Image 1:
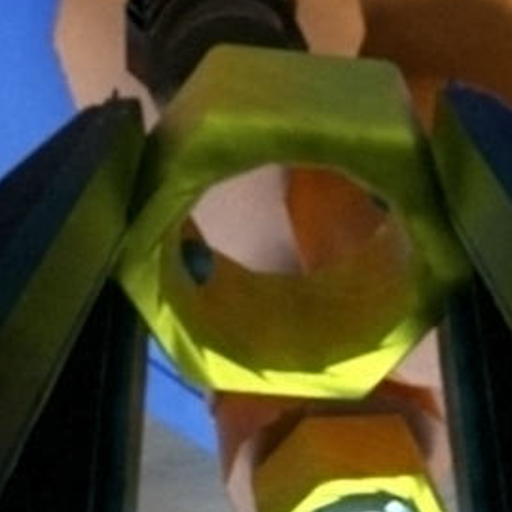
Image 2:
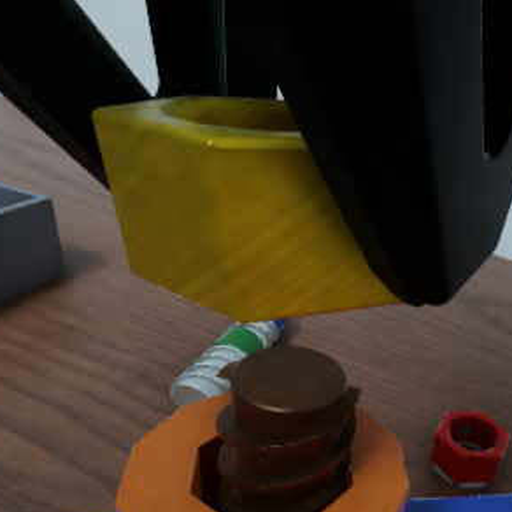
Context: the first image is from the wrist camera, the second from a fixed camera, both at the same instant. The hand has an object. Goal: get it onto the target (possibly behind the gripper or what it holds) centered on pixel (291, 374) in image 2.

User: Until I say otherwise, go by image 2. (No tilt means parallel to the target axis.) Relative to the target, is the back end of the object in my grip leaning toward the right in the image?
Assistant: No

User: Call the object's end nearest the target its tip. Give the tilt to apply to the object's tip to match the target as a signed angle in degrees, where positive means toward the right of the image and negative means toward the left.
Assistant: -7°

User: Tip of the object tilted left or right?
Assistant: Right

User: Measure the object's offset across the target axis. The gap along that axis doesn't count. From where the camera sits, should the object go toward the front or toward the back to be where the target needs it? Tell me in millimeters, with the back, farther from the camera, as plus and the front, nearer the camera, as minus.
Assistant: +5 mm

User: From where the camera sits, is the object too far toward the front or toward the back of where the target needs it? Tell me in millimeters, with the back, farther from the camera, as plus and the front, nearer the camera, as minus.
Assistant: -5 mm

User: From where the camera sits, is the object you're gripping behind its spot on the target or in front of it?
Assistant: In front

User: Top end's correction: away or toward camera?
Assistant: toward

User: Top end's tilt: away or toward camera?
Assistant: away
